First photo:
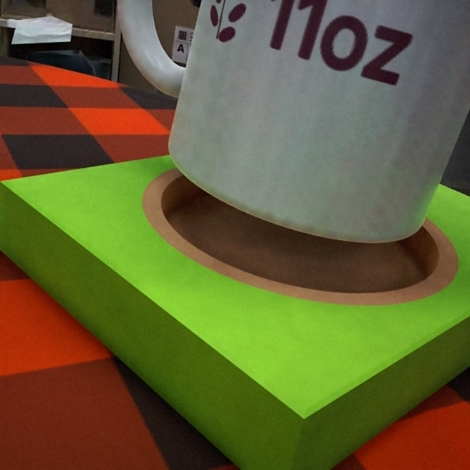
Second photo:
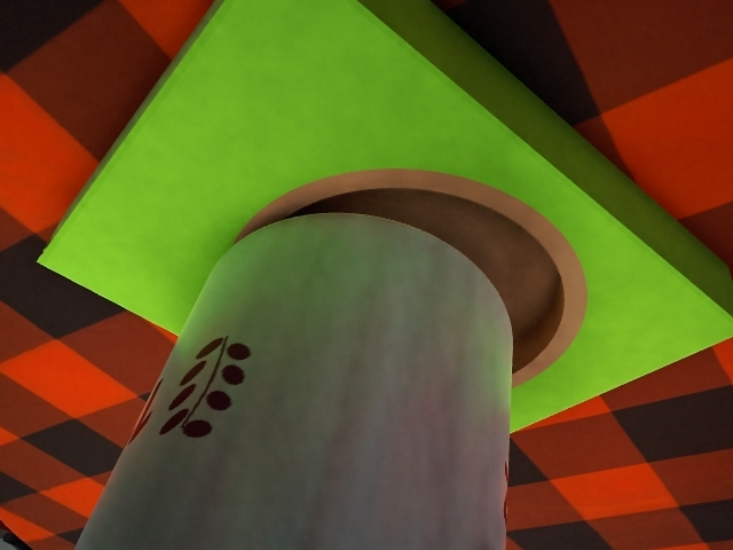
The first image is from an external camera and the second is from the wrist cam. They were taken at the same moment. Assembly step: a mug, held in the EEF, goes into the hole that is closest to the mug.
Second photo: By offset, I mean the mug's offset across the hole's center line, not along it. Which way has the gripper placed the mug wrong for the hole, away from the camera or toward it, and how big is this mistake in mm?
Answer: Away from the camera, 4.3 mm.
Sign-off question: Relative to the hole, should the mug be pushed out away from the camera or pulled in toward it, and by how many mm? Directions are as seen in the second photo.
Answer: In toward the camera, 4.3 mm
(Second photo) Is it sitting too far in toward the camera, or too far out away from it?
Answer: Too far out away from it
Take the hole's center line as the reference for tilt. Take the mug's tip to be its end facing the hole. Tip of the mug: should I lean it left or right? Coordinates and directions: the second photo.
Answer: Left.
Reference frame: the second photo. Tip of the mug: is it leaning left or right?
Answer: Right.
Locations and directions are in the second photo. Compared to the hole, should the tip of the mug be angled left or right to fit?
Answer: Left.
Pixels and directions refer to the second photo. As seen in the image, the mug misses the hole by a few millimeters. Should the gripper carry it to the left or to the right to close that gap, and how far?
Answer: To the right, 11.2 mm
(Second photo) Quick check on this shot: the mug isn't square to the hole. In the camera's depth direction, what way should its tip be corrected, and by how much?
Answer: Toward the camera, 5.4°
